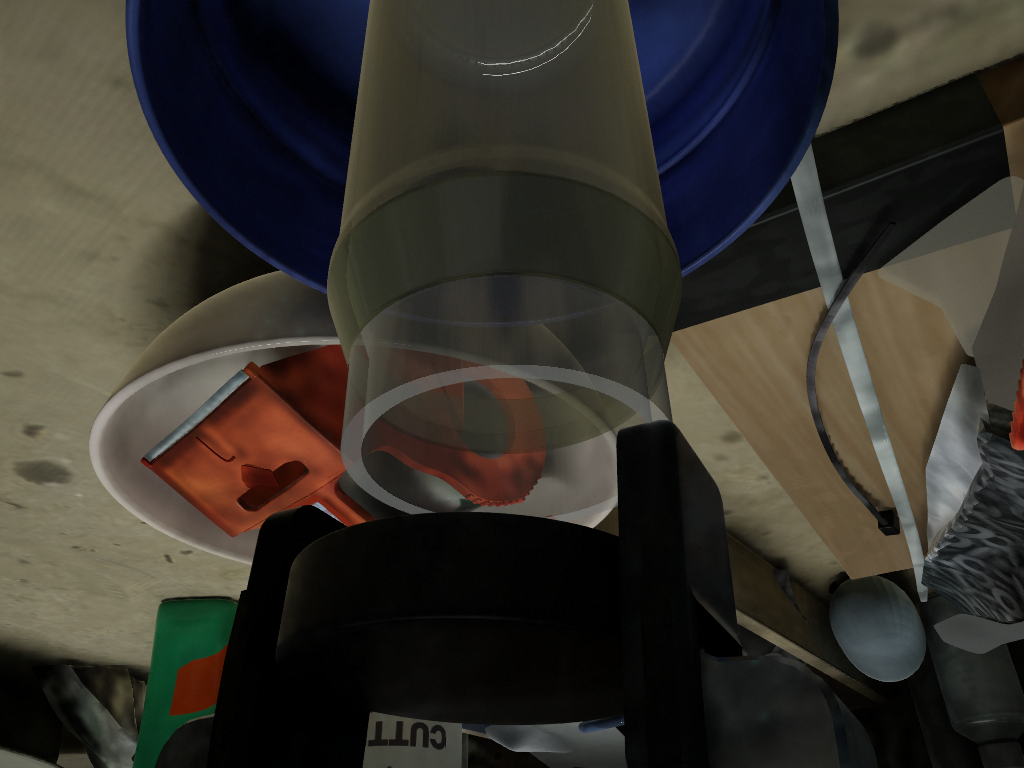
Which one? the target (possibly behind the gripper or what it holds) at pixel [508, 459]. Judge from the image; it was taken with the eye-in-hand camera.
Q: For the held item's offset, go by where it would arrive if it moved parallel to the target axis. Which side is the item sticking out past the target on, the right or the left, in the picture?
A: left
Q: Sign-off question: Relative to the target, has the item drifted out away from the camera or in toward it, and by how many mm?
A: Out away from the camera, 16.0 mm
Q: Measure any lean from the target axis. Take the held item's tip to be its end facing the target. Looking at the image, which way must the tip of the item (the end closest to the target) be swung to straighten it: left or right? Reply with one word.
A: left
